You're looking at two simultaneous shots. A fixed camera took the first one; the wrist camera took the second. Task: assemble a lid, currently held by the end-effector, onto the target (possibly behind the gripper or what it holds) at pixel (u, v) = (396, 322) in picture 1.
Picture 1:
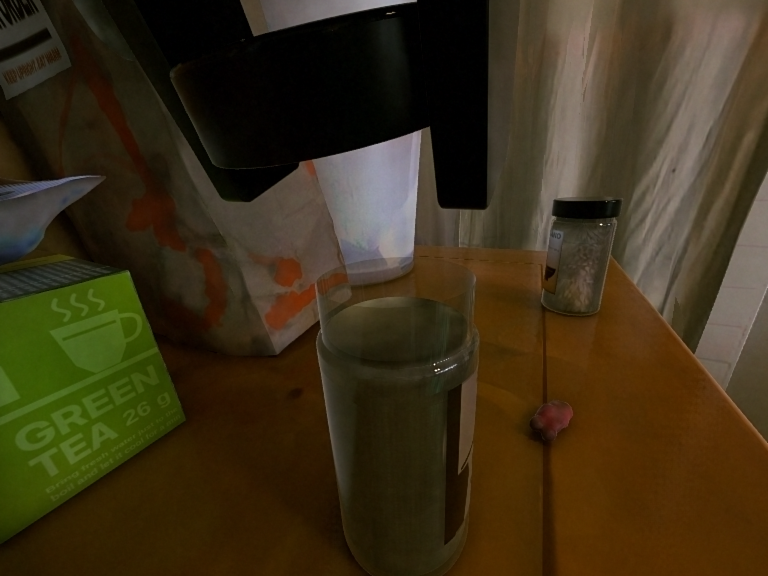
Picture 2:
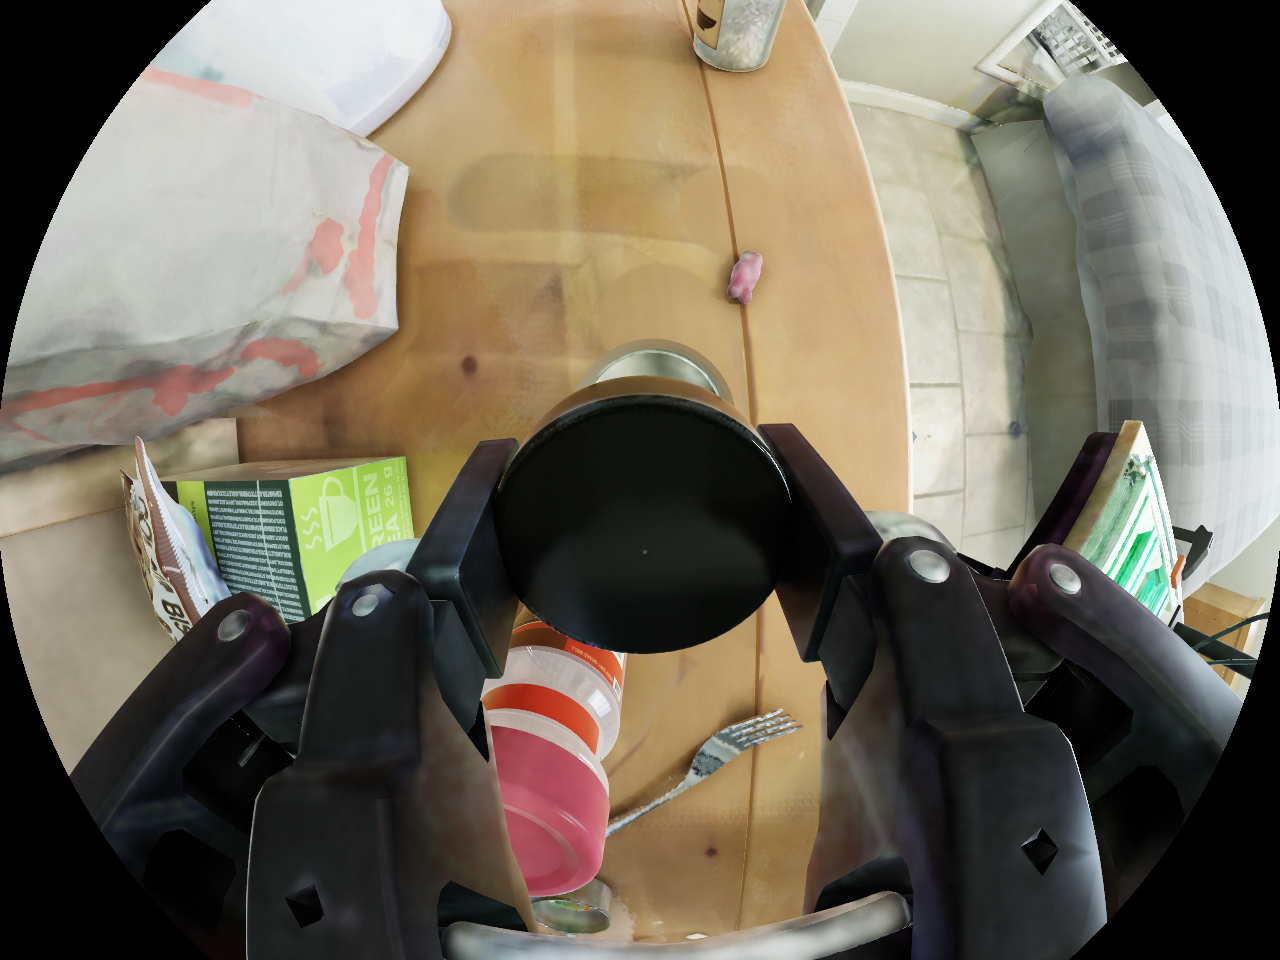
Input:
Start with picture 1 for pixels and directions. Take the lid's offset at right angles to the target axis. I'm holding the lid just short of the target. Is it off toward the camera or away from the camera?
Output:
It's off toward the camera.
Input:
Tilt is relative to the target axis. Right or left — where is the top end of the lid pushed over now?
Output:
It is pushed over to the left.
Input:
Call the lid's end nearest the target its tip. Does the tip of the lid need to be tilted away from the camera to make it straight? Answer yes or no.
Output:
no
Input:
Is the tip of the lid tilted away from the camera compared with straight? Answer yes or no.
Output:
yes
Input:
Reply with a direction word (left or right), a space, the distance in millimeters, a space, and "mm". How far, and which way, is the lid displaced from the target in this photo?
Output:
left 9.7 mm
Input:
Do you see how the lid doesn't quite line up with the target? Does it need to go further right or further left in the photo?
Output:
It needs to go further right.
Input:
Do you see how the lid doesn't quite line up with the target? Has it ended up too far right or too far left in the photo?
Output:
It's ended up too far left.
